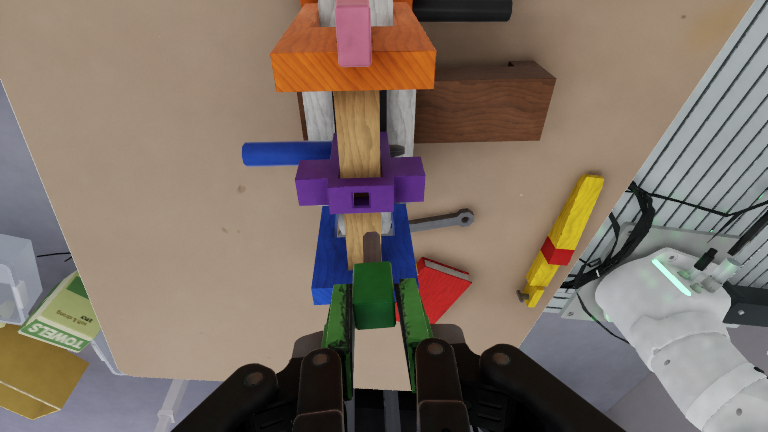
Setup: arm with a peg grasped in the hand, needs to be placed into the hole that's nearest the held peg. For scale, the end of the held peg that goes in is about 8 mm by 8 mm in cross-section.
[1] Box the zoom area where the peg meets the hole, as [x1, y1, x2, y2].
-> [280, 160, 420, 300]
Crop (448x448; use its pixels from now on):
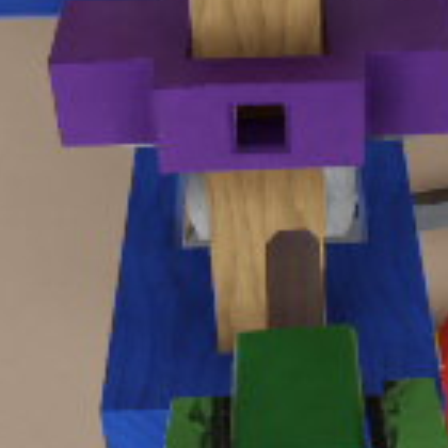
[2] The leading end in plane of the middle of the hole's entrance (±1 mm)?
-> no
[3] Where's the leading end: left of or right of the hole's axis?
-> right
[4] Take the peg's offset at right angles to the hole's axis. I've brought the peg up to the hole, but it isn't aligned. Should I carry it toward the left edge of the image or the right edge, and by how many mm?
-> The left edge, 5.1 mm
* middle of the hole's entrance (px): [259, 128]
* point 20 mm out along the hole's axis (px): [260, 201]
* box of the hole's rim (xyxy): [230, 104, 288, 151]
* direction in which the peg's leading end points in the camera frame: [-0.05, -0.55, 0.83]
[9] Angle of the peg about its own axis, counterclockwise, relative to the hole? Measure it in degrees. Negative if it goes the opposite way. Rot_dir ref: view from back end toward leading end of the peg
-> 3
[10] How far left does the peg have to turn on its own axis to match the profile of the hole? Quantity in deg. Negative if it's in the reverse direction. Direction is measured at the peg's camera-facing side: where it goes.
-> -3
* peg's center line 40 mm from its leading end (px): [300, 429]
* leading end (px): [293, 241]
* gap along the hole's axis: 27.3 mm
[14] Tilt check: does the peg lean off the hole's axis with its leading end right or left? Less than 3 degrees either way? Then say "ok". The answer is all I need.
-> ok
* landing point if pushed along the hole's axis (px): [290, 138]
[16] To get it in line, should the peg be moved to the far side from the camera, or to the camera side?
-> To the camera side, 2.3 mm.
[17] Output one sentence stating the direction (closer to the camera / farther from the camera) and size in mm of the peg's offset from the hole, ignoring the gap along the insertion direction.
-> The peg is 2.3 mm farther from the camera.
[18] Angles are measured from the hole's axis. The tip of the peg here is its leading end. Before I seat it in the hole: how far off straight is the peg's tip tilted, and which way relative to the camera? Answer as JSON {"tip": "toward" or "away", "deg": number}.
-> {"tip": "away", "deg": 4}
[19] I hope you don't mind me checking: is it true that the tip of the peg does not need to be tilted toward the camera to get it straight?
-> No
